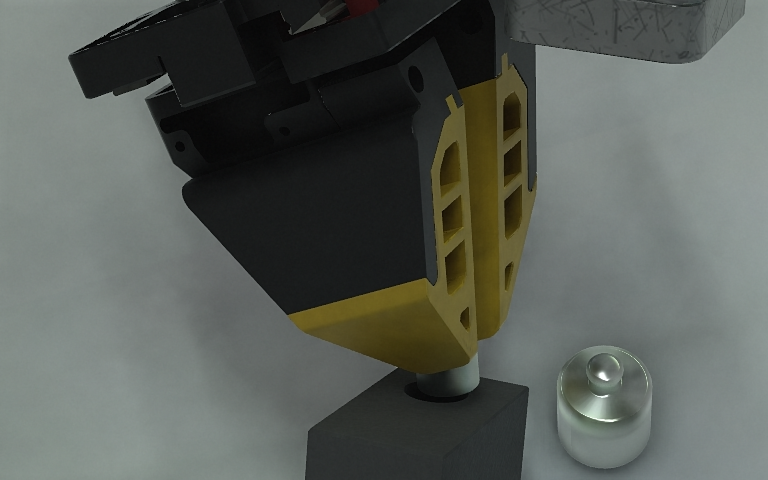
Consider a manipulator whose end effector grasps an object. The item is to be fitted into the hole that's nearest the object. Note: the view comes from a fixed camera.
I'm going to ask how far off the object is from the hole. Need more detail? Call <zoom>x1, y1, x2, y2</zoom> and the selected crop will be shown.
<zoom>360, 310, 510, 460</zoom>
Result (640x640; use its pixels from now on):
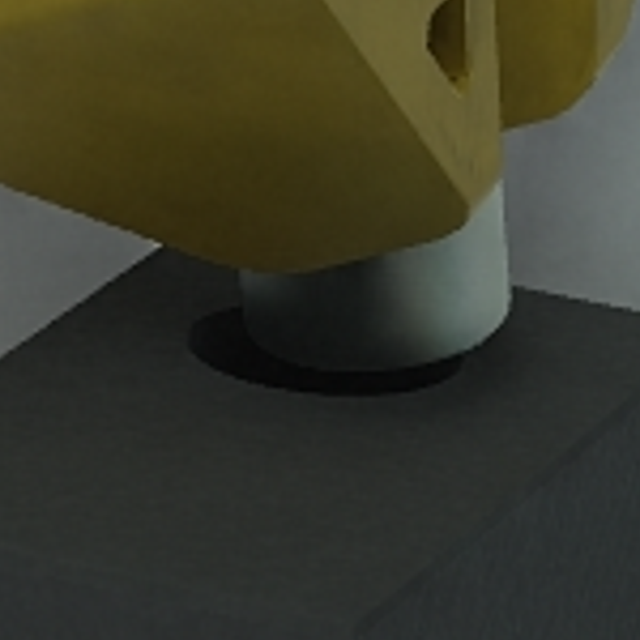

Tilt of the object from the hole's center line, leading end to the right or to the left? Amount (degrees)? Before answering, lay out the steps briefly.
Leading end at (378, 321)
10 mm back along its center line: (363, 151)
If it were straight, that would be at (392, 145)
The difference has a component of 28.9 px to the left
At about 18.64 px/mm, that's 28.9 / 18.64 = 1.6 mm
Its back end leans asin(1.6 / 10) = 9° that way, so its leading end points to the right
Answer: 9 deg right

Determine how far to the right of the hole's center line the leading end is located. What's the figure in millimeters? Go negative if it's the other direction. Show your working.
Leading end at (378, 321), hole at (324, 348)
Gap along the axis ≈ 2.0 mm
Pushed straight in, it lands at (375, 356)
Its miss has a component of 51.4 px to the right
Scale that way ≈ 18.49 px/mm
Offset = 51.4 / 18.49 = 2.8 mm
Answer: 2.8

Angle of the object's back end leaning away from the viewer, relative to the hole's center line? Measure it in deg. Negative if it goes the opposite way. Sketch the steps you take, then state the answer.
If it were straight, the object would be seen about 71° from end-on
It's seen about 66° from end-on
Its back end leans 71 - 66 = 5° toward the viewer, so its leading end points away from the viewer
Answer: -5

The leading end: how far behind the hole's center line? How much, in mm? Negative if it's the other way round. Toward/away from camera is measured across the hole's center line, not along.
-0.7
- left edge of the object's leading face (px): (245, 329)
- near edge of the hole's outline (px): (320, 394)
